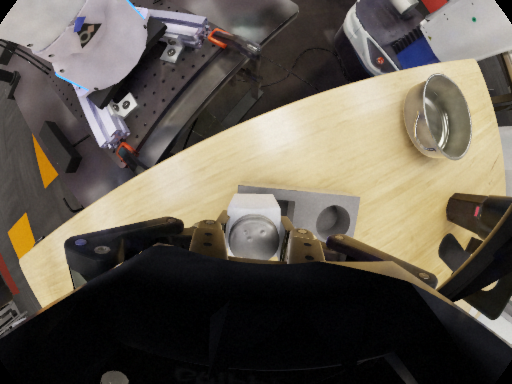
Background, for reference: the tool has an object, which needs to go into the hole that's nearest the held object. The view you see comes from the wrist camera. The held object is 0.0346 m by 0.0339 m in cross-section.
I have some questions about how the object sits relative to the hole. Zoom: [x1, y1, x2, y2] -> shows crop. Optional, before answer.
[170, 180, 300, 310]
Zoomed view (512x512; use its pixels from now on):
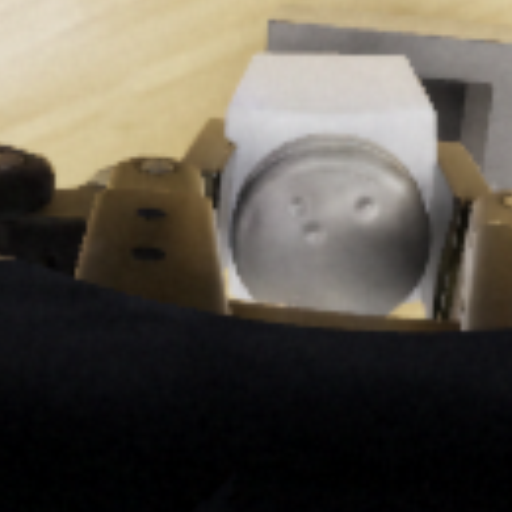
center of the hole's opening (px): [407, 154]
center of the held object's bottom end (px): [328, 129]
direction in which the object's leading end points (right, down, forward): [-0.01, -0.16, 0.99]
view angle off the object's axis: 15°
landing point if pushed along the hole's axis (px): [328, 118]
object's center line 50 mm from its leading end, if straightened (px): [329, 197]
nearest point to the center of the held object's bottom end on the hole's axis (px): [412, 167]

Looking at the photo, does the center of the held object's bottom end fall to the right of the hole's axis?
no

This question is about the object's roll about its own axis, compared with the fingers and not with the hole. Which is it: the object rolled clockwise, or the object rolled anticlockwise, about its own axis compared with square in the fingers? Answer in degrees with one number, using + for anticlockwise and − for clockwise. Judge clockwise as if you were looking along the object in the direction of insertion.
6

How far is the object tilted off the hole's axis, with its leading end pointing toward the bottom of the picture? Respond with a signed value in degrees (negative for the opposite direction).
-2

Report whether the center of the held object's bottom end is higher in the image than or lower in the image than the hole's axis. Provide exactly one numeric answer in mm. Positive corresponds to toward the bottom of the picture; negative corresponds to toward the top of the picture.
-8.9

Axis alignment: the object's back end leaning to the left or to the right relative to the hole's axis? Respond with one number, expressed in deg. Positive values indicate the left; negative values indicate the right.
0

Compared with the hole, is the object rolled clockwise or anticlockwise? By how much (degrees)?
anticlockwise, 5°

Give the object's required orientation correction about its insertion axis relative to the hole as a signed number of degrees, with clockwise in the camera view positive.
5°
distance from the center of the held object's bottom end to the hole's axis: 21.0 mm
